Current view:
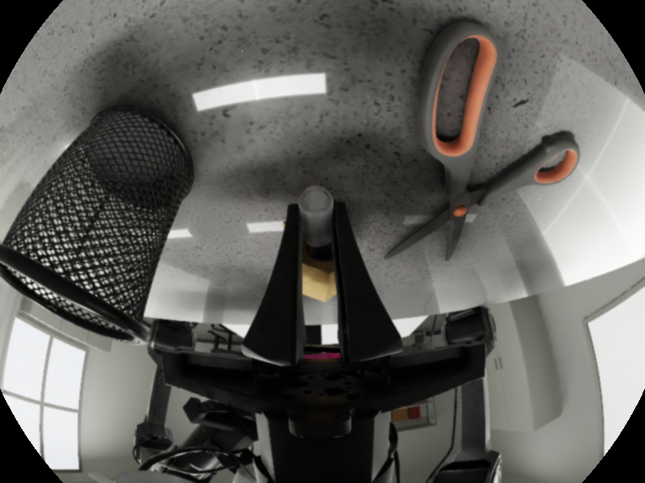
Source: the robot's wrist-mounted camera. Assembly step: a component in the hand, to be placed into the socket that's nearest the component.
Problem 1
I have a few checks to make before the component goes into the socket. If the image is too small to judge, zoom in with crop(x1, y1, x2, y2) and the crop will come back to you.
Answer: crop(260, 160, 370, 270)
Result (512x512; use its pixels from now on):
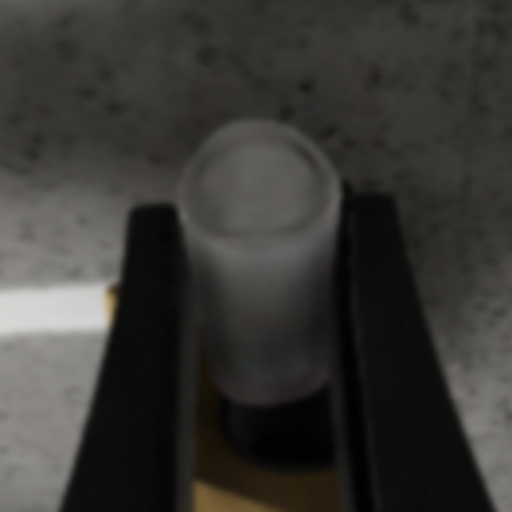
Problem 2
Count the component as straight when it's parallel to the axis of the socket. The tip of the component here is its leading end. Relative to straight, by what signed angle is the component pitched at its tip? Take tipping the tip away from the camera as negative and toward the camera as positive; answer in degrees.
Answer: -8°
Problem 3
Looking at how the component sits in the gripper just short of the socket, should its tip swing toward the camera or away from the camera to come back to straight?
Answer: Its tip should swing 8° toward the camera.
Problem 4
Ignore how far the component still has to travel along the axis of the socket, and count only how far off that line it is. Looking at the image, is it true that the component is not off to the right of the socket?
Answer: Yes
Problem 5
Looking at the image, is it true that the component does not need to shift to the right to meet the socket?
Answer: No
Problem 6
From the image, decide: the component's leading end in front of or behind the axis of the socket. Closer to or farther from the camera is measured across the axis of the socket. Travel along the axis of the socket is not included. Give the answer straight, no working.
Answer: behind
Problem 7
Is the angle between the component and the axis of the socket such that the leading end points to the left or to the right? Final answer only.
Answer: right
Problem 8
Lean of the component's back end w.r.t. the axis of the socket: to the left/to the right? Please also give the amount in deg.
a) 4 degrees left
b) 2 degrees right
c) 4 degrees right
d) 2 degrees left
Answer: a
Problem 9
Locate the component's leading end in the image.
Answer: [270, 352]
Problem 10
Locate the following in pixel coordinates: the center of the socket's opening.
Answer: [300, 406]
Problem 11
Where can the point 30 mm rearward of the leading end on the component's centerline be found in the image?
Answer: [258, 202]
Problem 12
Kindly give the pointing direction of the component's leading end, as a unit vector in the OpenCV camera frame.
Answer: [0.02, 0.47, 0.88]
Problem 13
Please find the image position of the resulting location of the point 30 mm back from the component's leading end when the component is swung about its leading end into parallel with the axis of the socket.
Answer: [283, 174]
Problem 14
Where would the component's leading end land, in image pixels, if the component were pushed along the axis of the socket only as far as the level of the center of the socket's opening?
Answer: [267, 390]
